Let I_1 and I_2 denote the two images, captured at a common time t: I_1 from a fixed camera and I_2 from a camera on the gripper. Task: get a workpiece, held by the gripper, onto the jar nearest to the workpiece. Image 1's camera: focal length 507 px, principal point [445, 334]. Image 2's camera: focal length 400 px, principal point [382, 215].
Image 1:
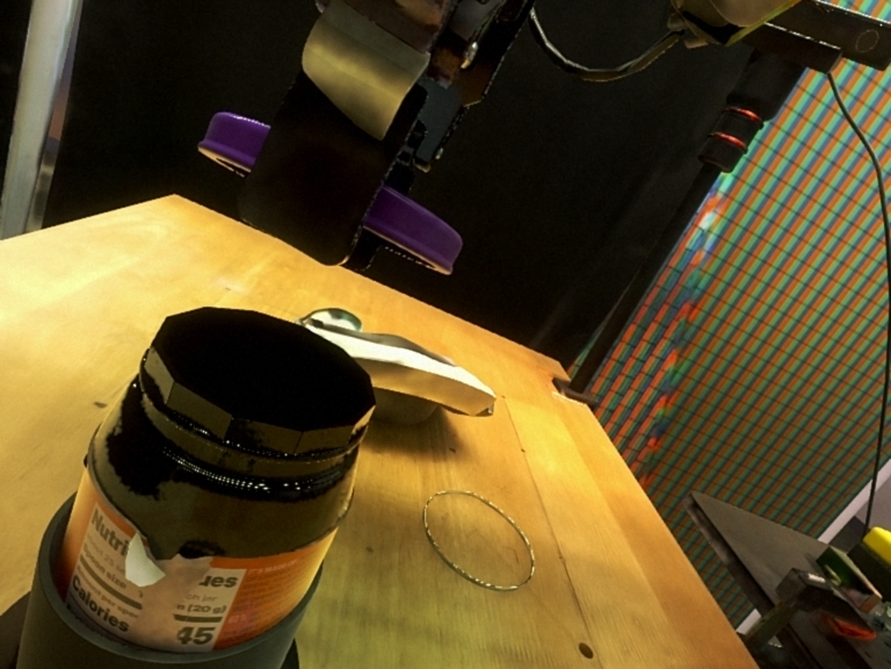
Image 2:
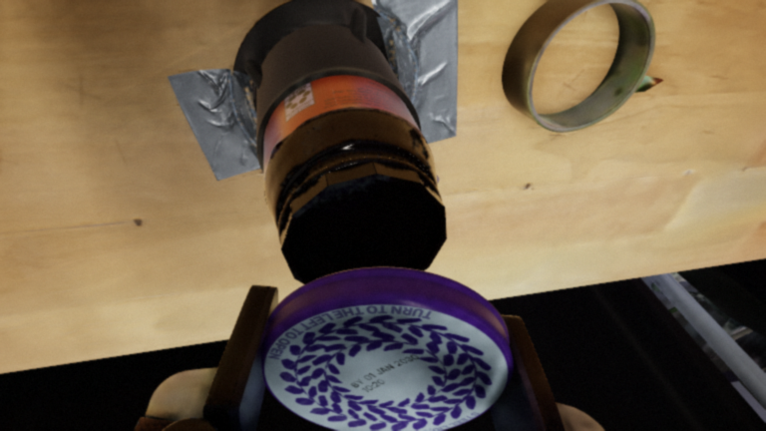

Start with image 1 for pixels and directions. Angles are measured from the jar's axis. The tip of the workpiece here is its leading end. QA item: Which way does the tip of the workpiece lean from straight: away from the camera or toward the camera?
The tip leans 13° toward the camera.

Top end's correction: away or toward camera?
toward

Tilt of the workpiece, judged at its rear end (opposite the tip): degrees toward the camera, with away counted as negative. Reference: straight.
-13°

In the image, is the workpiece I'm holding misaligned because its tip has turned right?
No

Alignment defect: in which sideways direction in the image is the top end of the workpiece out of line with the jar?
Right

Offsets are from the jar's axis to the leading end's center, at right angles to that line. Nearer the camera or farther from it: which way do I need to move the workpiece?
Nearer the camera.

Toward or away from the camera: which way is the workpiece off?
Away from the camera

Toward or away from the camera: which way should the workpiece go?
Toward the camera
